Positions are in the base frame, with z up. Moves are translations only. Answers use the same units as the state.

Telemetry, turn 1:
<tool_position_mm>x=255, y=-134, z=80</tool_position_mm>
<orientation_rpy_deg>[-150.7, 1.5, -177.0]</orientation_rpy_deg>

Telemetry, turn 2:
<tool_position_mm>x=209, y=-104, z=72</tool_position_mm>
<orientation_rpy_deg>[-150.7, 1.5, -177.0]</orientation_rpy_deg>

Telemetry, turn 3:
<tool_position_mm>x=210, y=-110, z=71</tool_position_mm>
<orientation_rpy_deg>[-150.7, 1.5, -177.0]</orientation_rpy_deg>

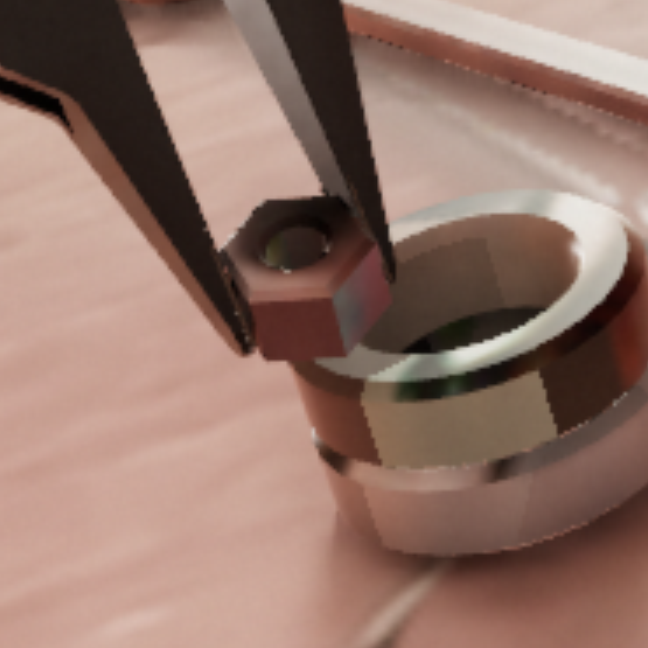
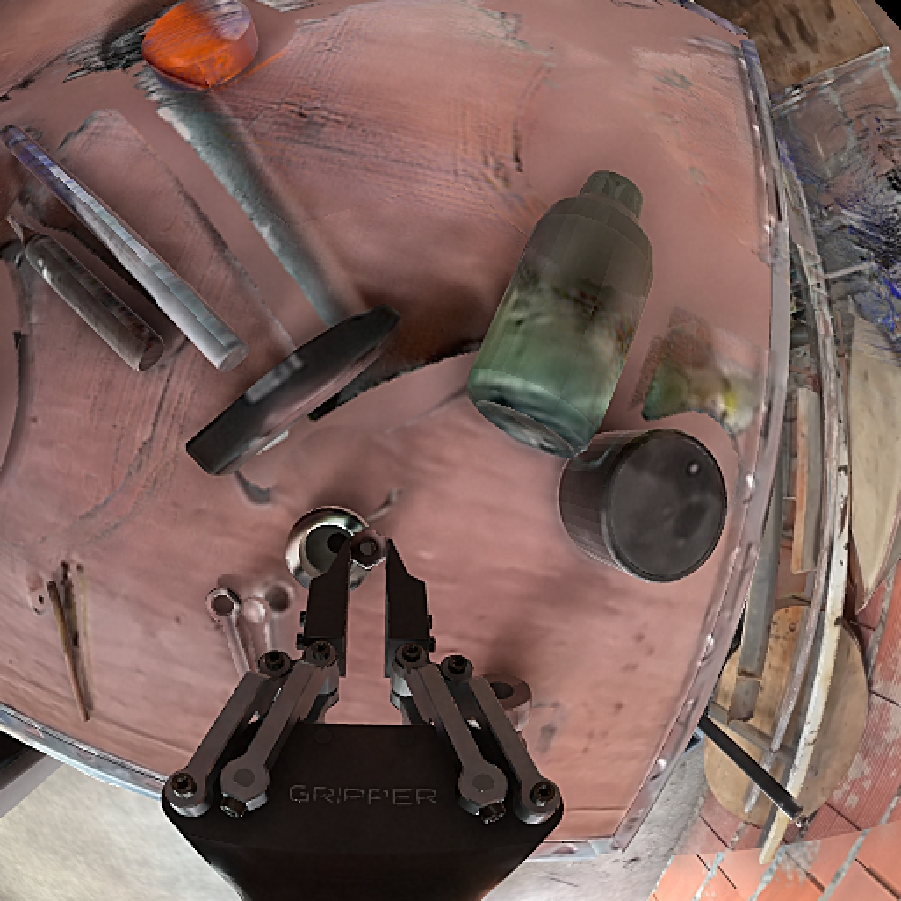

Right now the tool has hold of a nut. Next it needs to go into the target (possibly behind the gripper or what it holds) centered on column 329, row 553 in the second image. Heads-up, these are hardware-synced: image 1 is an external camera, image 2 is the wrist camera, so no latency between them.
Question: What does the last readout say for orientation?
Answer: [-150.7, 1.5, -177.0]
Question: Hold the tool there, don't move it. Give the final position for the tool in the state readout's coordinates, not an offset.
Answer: x=210, y=-110, z=71
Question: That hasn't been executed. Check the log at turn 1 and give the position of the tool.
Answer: x=255, y=-134, z=80
